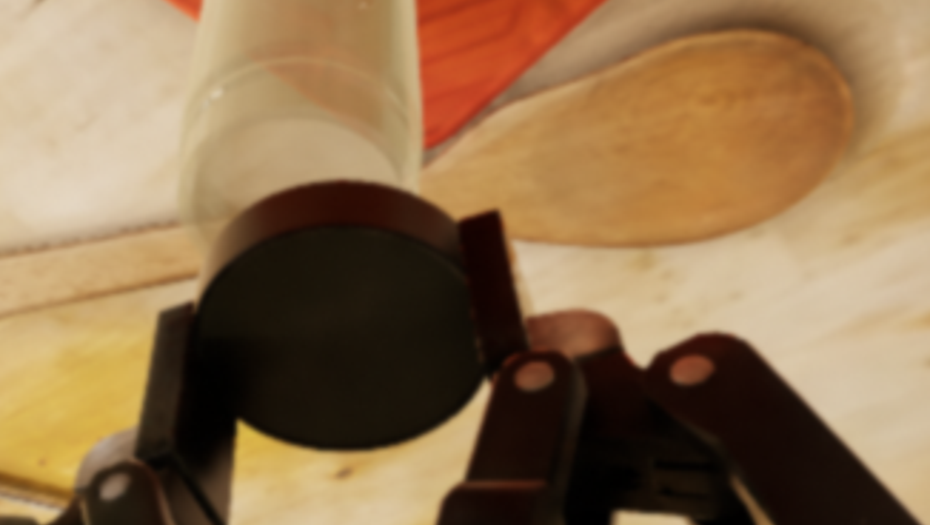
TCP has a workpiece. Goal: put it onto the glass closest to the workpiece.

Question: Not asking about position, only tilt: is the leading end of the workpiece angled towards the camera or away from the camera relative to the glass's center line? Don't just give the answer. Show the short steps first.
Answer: Leading end at (341, 302)
10 mm back along its center line: (341, 339)
If it were straight, that would be at (341, 343)
The difference has a component of 3.3 px towards the camera
At about 4.19 px/mm, that's 3.3 / 4.19 = 0.8 mm
Its back end leans asin(0.8 / 10) = 5° that way, so its leading end points away from the camera
Final answer: away
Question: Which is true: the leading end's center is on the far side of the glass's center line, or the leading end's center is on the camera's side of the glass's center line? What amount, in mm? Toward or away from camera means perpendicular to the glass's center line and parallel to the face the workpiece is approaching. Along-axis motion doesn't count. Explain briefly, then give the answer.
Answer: Leading end at (341, 302), glass at (296, 207)
Gap along the axis ≈ 21.4 mm
Pushed straight on, it lands at (343, 223)
Its miss has a component of 14.2 px away from the camera
Scale that way ≈ 4.19 px/mm
Offset = 14.2 / 4.19 = 3.4 mm
Final answer: far side, 3.4 mm
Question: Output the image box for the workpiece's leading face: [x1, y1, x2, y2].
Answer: [198, 179, 490, 406]
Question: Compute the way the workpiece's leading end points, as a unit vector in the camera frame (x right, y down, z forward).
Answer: [0.09, -0.66, 0.75]
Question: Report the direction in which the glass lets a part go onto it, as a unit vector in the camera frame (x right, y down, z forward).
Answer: [0.09, -0.71, 0.70]
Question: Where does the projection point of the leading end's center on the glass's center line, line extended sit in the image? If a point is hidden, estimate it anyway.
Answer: (292, 286)
